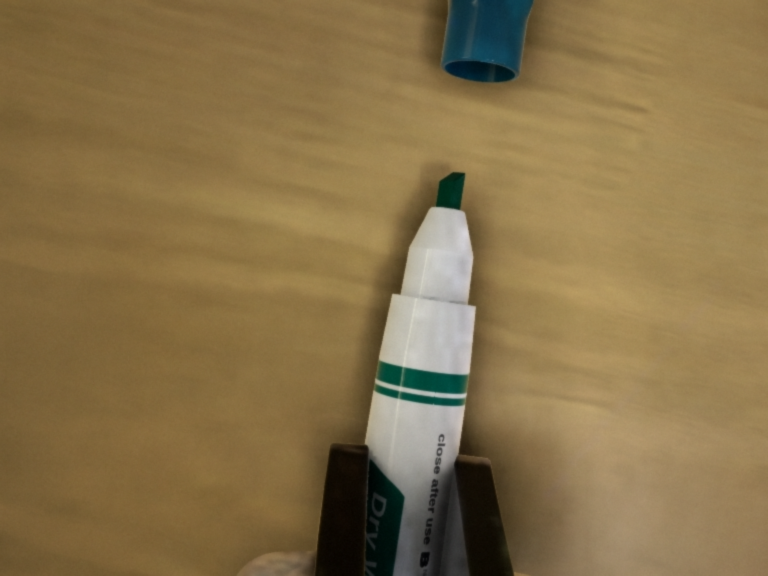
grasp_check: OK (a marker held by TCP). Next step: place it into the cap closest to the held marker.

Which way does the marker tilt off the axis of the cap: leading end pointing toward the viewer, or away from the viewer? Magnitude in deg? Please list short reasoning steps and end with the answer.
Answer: Leading end at (455,170)
50 mm back along its center line: (415,434)
If it were straight, that would be at (417,434)
The difference has a component of 0.6 px toward the viewer
At about 1.03 px/mm, that's 0.6 / 1.03 = 0.6 mm
Its rear end leans asin(0.6 / 50) = 1° that way, so its leading end points away from the viewer
So: 1 deg away
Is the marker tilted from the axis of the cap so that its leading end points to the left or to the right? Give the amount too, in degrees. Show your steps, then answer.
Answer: Leading end at (455,170)
50 mm back along its center line: (415,434)
If it were straight, that would be at (417,434)
The difference has a component of 1.5 px to the left
At about 5.34 px/mm, that's 1.5 / 5.34 = 0.3 mm
Its rear end leans asin(0.3 / 50) = 0° that way
So: 0 deg
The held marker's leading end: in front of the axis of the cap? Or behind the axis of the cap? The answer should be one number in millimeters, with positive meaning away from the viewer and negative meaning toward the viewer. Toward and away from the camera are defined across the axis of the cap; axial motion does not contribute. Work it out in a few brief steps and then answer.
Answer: Leading end at (455,170), cap at (479,71)
Gap along the axis ≈ 18.3 mm
Pushed straight in, it lands at (470,73)
Its miss has a component of 3.2 px away from the viewer
Scale that way ≈ 1.51 px/mm
Offset = 3.2 / 1.51 = 2.1 mm
So: 2.1
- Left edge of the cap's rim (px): (444,67)
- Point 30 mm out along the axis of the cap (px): (456,233)
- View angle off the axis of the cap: 74 deg
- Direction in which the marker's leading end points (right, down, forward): [0.15, -0.99, 0.00]
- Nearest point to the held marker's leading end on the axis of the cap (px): (465,170)
